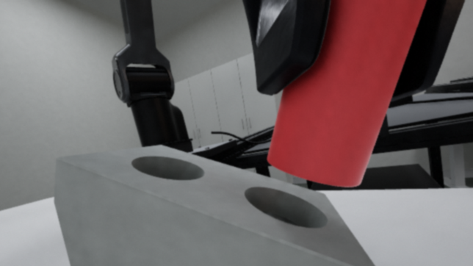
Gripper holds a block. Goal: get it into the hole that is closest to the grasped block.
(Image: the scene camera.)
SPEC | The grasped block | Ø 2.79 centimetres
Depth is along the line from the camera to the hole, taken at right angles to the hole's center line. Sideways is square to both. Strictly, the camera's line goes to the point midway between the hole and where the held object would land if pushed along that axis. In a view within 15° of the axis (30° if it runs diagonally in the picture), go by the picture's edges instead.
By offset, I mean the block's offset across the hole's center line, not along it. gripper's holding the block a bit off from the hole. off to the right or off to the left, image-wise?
to the right
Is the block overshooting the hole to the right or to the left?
right
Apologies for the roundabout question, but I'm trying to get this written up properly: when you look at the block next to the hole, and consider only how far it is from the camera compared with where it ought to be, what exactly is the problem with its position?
It's too close to the camera
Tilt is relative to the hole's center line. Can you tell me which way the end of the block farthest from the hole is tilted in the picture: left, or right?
Left
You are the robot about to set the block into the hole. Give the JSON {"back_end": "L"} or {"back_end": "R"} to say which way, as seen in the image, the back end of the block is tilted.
{"back_end": "L"}
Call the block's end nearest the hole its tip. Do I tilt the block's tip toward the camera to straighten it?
Yes.
